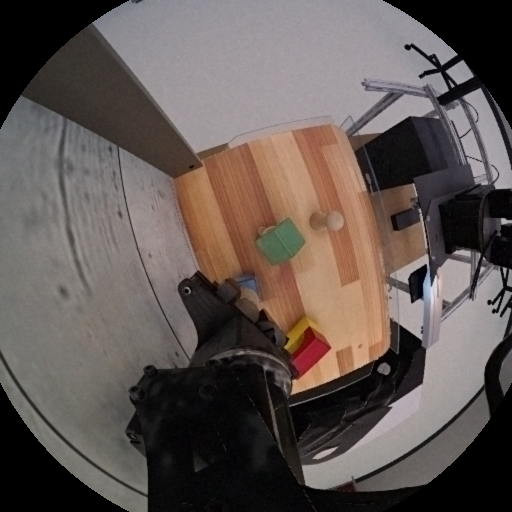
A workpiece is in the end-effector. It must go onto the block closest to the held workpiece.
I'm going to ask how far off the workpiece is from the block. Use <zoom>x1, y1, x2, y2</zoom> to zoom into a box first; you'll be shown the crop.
<zoom>180, 250, 280, 350</zoom>
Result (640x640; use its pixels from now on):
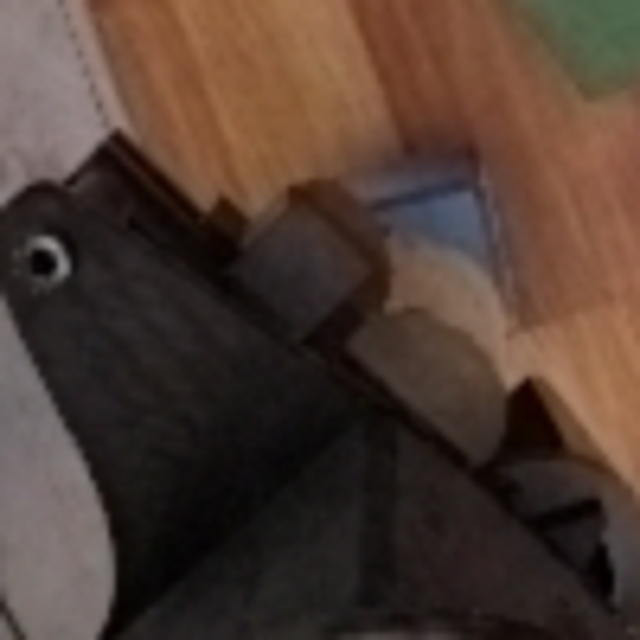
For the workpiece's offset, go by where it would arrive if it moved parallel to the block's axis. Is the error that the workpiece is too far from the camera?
No
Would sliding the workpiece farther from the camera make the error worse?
No
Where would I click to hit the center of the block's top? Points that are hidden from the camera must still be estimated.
(420, 277)
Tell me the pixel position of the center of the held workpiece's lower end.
(406, 325)
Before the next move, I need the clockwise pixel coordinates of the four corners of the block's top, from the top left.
(317, 216), (480, 178), (520, 335), (362, 371)
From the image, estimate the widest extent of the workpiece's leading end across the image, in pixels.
195 px
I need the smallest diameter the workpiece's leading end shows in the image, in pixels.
178 px
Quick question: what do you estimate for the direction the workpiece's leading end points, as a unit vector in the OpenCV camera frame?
[0.00, -0.16, 0.99]
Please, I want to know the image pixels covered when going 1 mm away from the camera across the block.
5.4
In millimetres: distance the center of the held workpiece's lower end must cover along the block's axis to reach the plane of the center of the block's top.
Can't tell exactly from this far: probably 23 to 46 mm. A closer look would settle it.
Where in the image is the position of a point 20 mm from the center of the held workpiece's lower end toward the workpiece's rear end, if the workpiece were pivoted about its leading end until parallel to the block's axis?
(401, 380)
